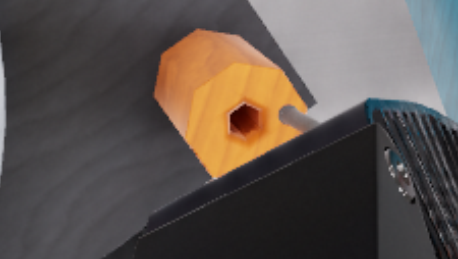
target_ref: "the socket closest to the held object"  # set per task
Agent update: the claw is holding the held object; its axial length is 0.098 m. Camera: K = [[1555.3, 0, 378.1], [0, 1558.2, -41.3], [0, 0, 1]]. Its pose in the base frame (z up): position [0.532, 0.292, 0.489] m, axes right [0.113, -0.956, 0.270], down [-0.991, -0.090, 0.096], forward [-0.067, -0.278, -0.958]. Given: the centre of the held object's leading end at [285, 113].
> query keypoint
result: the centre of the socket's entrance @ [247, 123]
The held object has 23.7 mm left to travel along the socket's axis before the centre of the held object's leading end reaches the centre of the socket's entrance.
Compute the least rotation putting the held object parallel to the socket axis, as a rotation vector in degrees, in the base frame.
[-5, -1, 0]

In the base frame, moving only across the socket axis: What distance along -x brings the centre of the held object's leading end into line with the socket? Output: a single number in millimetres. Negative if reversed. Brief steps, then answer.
Move right ≈ -2.2 mm, along [0.12, -0.99, 0.00]
Move toward the bottom of the picture ≈ 6.4 mm, along [-0.99, -0.12, 0.00]
x: -2.2 × 0.12 + 6.4 × -0.99 = -6.6 mm
Final answer: 6.6

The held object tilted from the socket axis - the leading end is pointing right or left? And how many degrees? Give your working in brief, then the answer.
Leading end at [285, 113]
10 mm back along its center line: [303, 123]
If it were straight, that would be at [297, 124]
The difference has a component of 5.6 px right
At about 5.88 px/mm, that's 5.6 / 5.88 = 1.0 mm
Its back end leans asin(1.0 / 10) = 6° that way, so its leading end points left
Final answer: 6 degrees left

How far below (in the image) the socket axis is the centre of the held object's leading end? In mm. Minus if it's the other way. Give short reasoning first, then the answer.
Leading end at [285, 113], socket at [247, 123]
Gap along the axis ≈ 23.7 mm
Pushed straight in, it lands at [258, 88]
Its miss has a component of 33.7 px toward the top of the picture
Scale that way ≈ 5.28 px/mm
Offset = 33.7 / 5.28 = 6.4 mm
Final answer: -6.4

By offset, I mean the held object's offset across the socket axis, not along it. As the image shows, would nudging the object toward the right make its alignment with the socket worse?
Yes

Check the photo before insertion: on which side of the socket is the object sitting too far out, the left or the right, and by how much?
The right, 2.2 mm

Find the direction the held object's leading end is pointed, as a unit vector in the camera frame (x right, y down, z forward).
[-0.36, -0.08, 0.93]

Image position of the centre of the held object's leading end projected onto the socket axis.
[273, 150]
